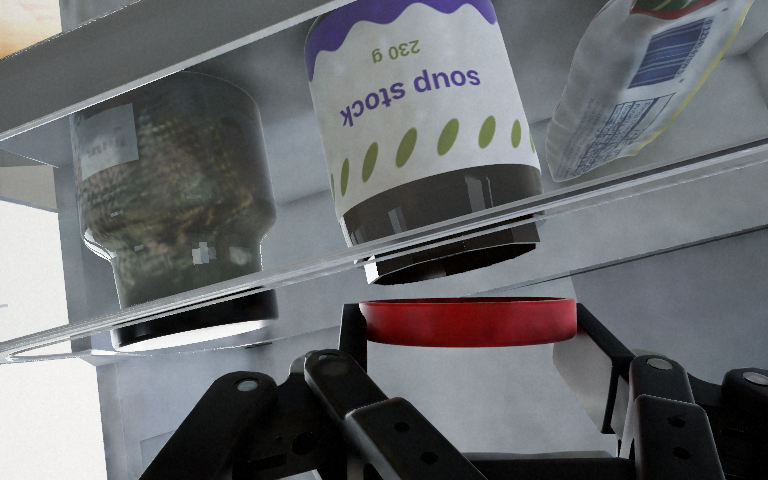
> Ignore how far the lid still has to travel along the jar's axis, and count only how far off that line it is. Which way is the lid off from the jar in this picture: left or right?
right
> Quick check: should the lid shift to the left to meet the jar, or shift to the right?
It should shift to the left.
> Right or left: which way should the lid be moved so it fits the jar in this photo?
left
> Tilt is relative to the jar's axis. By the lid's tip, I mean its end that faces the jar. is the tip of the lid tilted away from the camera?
no
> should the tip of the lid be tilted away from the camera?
yes
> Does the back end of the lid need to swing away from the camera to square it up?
No
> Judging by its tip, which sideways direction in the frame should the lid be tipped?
Left
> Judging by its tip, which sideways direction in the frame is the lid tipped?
Right
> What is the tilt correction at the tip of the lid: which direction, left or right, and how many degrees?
Left, 11°
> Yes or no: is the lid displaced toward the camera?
Yes
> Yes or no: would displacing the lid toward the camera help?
No
